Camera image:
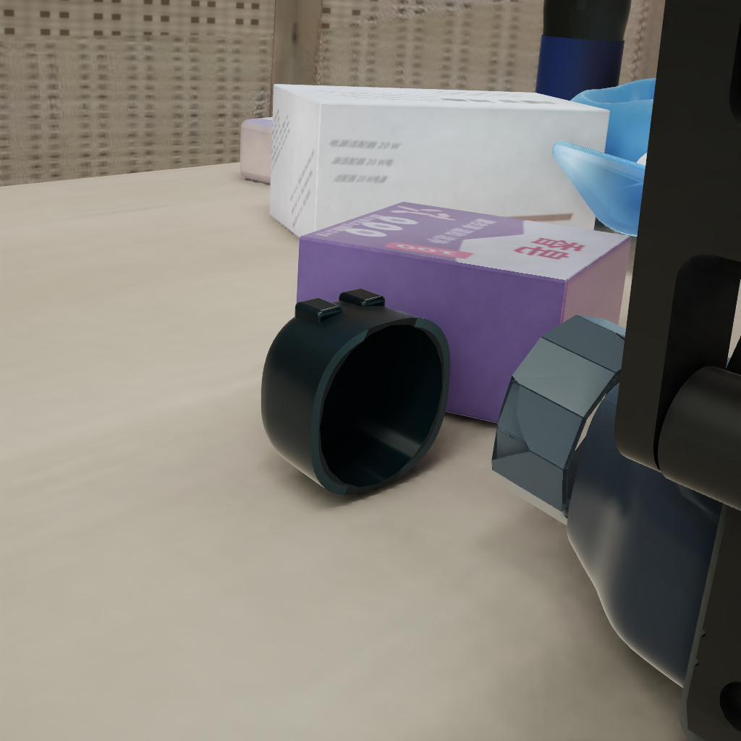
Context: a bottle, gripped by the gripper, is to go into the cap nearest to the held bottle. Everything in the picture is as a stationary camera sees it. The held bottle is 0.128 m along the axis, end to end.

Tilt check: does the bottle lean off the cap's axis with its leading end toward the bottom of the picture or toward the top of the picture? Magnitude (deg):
Up, 5 deg

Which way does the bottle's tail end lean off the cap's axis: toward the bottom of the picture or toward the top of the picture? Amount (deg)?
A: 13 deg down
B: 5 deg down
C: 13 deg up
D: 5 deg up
B
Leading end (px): (555, 404)
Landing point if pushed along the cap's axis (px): (414, 348)
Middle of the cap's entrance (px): (384, 406)

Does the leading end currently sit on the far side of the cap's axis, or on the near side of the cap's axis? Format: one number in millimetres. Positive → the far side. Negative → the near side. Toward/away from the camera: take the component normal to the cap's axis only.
+1.4

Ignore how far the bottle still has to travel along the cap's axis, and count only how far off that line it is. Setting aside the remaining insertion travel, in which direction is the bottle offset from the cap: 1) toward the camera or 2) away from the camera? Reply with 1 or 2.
2
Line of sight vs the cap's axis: 51 deg
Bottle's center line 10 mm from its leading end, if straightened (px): (601, 422)
